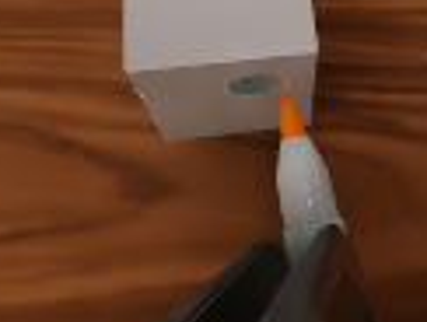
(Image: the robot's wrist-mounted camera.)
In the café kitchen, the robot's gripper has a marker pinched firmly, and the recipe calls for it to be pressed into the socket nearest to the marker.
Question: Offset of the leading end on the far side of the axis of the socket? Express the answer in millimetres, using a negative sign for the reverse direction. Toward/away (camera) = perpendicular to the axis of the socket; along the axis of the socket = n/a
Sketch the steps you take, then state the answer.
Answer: Leading end at [284, 90], socket at [256, 85]
Gap along the axis ≈ 3.0 mm
Pushed straight in, it lands at [282, 75]
Its miss has a component of 6.5 px toward the camera
Scale that way ≈ 1.72 px/mm
Offset = 6.5 / 1.72 = 3.8 mm
Answer: -3.8
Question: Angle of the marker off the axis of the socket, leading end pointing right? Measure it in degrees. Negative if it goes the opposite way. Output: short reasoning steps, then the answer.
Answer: Leading end at [284, 90]
20 mm back along its center line: [305, 193]
If it were straight, that would be at [295, 193]
The difference has a component of 10.4 px right
At about 5.37 px/mm, that's 10.4 / 5.37 = 1.9 mm
Its rear end leans asin(1.9 / 20) = 5° that way, so its leading end points left
Answer: -5
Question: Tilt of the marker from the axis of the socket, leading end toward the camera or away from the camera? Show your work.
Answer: If it were straight, the marker would be seen about 71° from end-on
It's seen about 85° from end-on
Its rear end leans 85 - 71 = 14° away from the camera, so its leading end points toward the camera
Answer: toward
